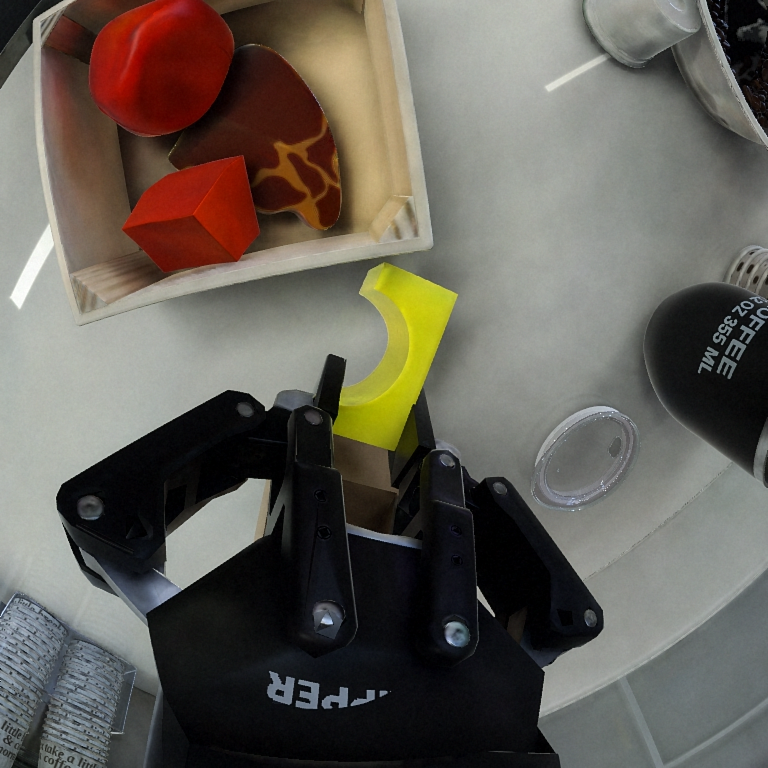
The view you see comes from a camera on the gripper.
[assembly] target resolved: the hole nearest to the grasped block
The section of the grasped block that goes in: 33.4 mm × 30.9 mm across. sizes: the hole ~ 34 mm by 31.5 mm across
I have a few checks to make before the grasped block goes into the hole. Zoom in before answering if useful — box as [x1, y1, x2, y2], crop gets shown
[120, 290, 500, 670]
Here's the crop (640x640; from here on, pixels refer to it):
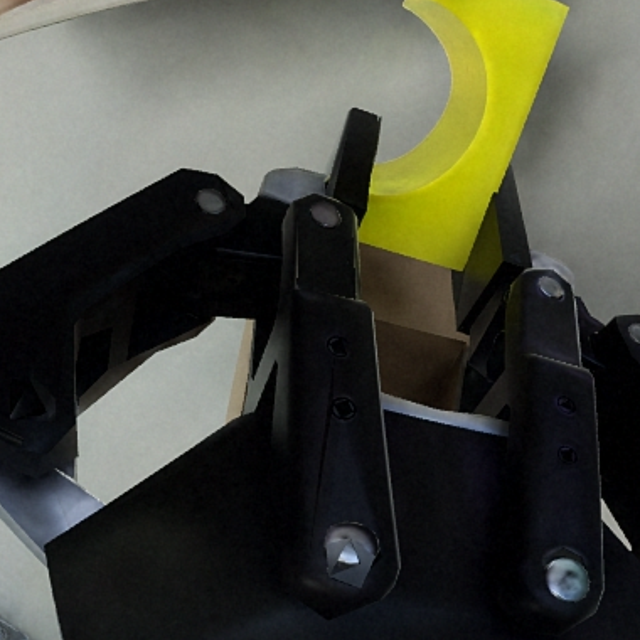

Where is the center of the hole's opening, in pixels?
(413, 375)

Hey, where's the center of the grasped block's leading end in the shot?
(395, 235)

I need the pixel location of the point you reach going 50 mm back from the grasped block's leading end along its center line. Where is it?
(475, 33)

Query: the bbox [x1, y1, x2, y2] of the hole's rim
[348, 315, 475, 439]

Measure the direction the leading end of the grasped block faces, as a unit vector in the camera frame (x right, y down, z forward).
[-0.37, 0.93, 0.08]

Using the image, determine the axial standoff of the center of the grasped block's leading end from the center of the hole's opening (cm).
2.2 cm

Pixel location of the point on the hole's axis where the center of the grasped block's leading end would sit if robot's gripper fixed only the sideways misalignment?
(451, 303)

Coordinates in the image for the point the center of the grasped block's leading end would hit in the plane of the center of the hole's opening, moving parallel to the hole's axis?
(364, 307)

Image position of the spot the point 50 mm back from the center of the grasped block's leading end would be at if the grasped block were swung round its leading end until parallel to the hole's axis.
(482, 38)

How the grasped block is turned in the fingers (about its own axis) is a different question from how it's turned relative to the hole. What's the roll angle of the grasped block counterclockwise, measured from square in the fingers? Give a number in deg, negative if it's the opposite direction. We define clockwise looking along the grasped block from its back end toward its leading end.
2

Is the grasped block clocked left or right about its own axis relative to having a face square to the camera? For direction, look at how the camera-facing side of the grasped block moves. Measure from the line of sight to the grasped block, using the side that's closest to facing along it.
Right

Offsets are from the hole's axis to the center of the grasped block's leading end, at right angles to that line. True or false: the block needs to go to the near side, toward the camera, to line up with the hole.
True

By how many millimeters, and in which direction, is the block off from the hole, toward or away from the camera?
16 mm away from the camera

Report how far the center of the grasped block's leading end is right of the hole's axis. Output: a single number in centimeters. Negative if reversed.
-1.7

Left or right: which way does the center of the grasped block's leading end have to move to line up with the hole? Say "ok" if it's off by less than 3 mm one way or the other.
Right

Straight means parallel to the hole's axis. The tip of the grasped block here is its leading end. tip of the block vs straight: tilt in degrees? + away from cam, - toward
-17°
